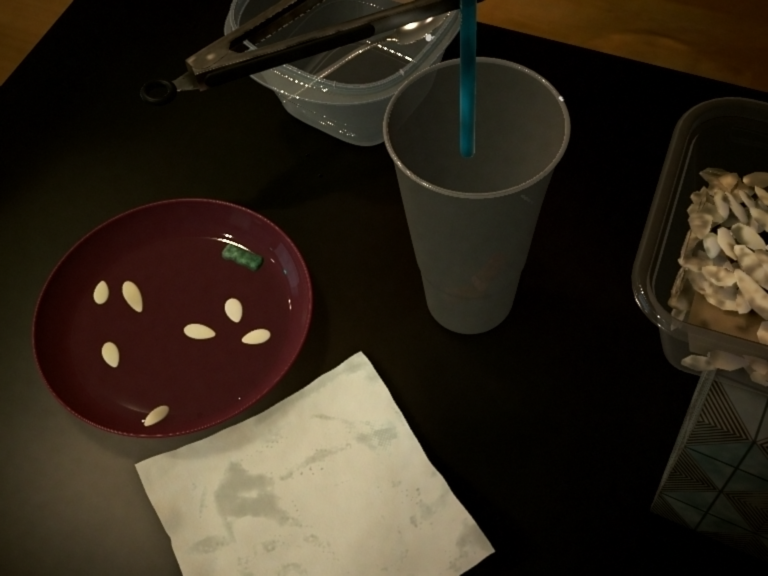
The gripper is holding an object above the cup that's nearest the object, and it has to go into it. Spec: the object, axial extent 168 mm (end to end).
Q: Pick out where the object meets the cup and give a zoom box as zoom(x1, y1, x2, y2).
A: zoom(260, 0, 630, 370)
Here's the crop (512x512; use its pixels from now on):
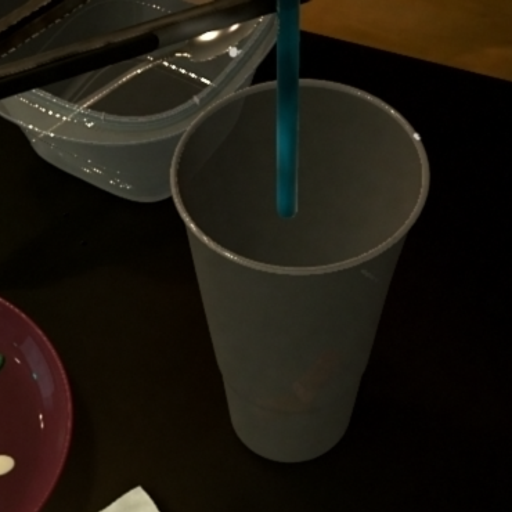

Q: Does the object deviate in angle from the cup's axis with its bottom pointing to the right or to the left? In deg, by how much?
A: 1° right

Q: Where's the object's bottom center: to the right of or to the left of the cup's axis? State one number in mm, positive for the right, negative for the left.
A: -4

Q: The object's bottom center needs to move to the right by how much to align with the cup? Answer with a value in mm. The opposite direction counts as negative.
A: +4

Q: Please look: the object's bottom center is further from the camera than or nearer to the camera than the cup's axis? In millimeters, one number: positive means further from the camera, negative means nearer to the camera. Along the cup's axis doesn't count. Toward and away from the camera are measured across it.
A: -21

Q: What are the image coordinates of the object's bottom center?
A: x=287, y=212

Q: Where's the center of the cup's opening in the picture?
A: x=299, y=170

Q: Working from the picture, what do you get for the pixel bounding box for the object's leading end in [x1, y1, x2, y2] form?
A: [277, 204, 297, 219]

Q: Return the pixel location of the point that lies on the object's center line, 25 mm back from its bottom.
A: x=287, y=165

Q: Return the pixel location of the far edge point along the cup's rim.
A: x=301, y=82

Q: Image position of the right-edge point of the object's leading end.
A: x=297, y=212

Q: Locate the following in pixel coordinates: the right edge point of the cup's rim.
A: x=424, y=171

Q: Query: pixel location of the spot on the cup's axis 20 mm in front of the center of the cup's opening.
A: x=300, y=133

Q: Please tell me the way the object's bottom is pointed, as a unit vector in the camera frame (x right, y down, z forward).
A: [0.07, 0.55, 0.83]

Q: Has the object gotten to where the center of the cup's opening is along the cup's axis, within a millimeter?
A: yes

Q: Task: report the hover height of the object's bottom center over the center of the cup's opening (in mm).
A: 0

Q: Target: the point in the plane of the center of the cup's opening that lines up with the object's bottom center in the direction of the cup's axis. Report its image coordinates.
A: x=287, y=213

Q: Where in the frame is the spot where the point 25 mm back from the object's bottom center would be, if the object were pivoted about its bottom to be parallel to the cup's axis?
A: x=288, y=166

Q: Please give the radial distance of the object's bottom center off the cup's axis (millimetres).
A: 22
